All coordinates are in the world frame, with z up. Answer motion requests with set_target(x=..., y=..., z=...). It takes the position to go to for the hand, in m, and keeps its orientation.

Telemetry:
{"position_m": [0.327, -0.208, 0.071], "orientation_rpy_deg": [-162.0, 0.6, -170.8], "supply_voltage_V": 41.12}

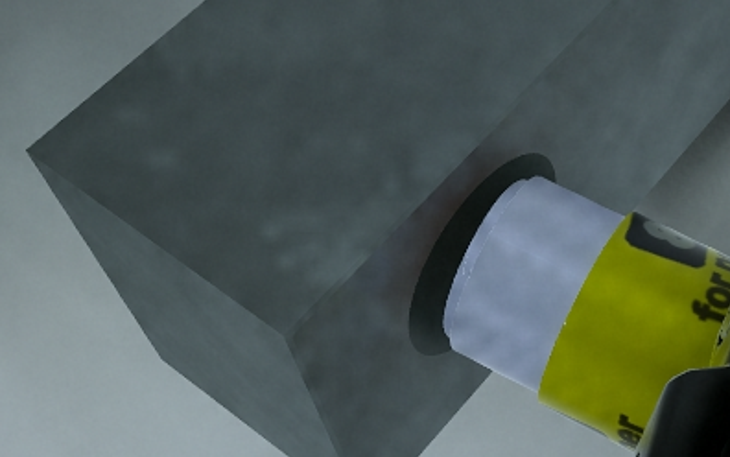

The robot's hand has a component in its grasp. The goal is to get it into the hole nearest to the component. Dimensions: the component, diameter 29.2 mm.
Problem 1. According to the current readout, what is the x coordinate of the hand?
0.327 m
